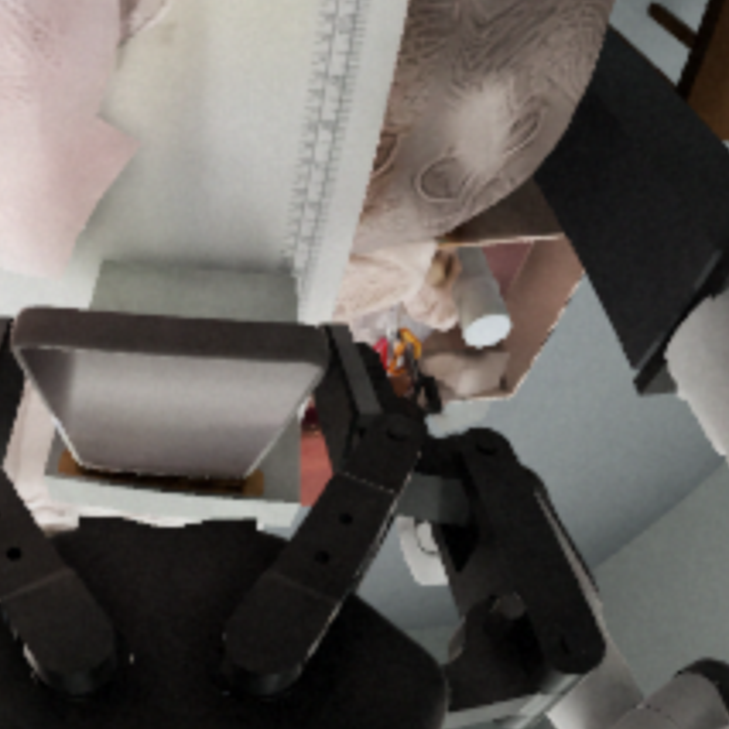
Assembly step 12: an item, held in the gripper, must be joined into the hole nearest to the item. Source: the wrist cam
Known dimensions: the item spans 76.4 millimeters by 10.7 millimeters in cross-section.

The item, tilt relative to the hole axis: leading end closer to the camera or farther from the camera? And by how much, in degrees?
16.6 deg farther
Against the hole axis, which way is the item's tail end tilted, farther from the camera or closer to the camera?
Closer
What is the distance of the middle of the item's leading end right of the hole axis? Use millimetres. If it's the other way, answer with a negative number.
1.5
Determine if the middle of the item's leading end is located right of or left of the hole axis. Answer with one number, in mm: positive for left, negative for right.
-1.5
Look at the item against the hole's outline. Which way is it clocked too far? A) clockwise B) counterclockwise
B
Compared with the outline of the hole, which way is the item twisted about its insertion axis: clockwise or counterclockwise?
It's twisted counterclockwise.
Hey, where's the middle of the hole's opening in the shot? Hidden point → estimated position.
[161, 473]
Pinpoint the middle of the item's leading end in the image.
[164, 464]
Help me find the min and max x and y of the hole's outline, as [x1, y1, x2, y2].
[74, 452, 247, 492]
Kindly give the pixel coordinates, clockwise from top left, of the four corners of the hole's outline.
[79, 452], [247, 470], [246, 492], [74, 473]
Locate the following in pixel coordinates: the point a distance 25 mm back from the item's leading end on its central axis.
[164, 453]
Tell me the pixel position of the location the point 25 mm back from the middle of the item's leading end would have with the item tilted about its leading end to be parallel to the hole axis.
[164, 437]
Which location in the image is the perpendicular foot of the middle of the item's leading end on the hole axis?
[161, 471]
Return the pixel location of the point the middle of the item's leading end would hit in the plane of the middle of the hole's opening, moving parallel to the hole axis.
[164, 466]
